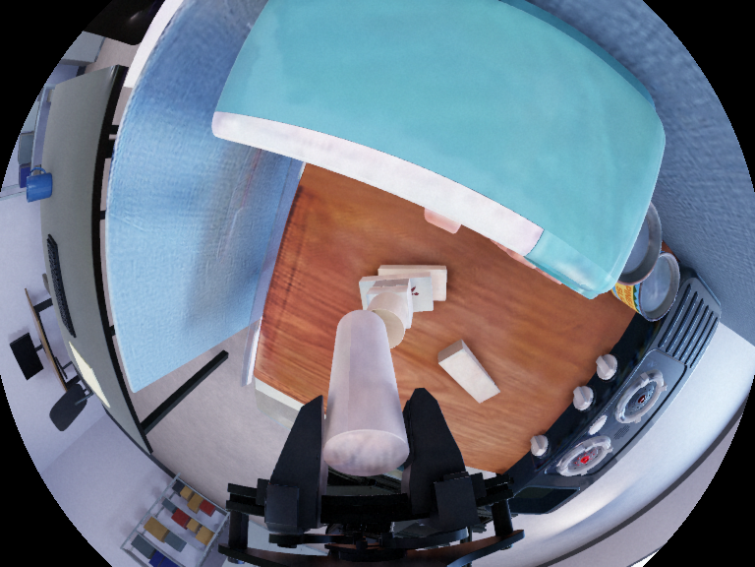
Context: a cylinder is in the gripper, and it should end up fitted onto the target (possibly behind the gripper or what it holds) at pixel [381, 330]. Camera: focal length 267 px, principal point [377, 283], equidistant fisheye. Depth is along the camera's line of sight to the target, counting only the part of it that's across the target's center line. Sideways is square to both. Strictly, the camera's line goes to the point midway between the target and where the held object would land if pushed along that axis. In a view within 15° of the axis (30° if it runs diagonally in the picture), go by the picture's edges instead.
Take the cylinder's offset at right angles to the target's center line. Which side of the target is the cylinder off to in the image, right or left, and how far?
Left, 11.1 mm

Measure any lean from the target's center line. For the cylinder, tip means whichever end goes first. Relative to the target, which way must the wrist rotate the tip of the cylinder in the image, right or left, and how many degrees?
Right, 14 degrees

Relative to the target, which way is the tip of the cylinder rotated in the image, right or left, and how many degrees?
Left, 14 degrees
